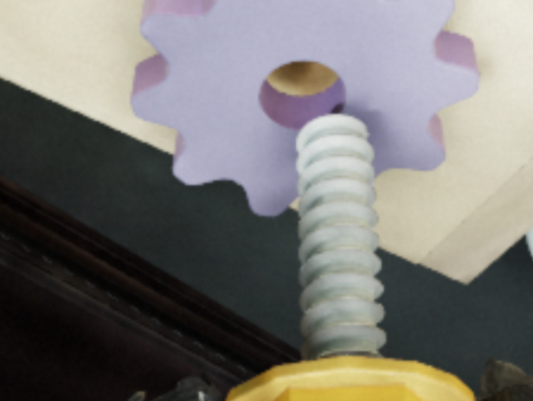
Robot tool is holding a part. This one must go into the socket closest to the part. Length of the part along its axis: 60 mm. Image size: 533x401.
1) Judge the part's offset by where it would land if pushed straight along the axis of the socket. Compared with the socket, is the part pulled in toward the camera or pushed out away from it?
Pushed out

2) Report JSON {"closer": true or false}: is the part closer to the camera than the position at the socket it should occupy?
{"closer": false}

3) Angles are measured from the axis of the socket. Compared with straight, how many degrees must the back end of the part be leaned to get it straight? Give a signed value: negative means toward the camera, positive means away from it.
-10°

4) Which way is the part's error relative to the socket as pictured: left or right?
Right

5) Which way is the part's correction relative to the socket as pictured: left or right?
Left

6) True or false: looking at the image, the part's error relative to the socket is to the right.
True
